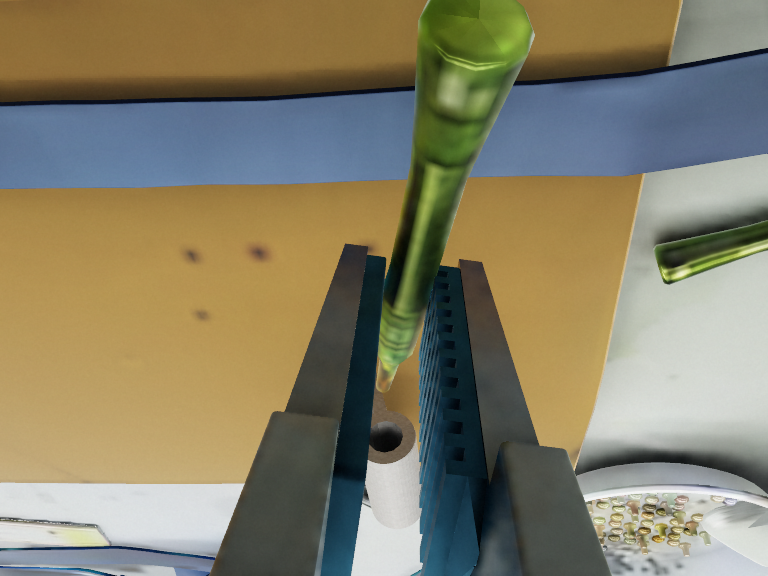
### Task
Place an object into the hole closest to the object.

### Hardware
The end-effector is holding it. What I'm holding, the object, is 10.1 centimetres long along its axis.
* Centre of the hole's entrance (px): (385, 436)
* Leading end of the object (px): (383, 385)
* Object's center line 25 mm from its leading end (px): (394, 342)
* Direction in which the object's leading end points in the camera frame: [-0.08, 0.45, 0.89]
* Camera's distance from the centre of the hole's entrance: 18.0 cm
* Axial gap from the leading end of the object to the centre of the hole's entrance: 29 mm
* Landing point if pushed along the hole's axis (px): (395, 453)
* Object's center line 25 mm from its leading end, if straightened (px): (370, 311)

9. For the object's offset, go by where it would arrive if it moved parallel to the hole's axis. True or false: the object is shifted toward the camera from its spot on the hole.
True

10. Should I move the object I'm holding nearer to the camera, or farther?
I should move it farther.

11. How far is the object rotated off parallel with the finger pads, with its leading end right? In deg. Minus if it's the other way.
0

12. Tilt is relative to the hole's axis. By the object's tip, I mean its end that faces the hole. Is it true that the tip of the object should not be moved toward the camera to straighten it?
No

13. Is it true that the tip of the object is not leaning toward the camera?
Yes
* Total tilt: 19 deg
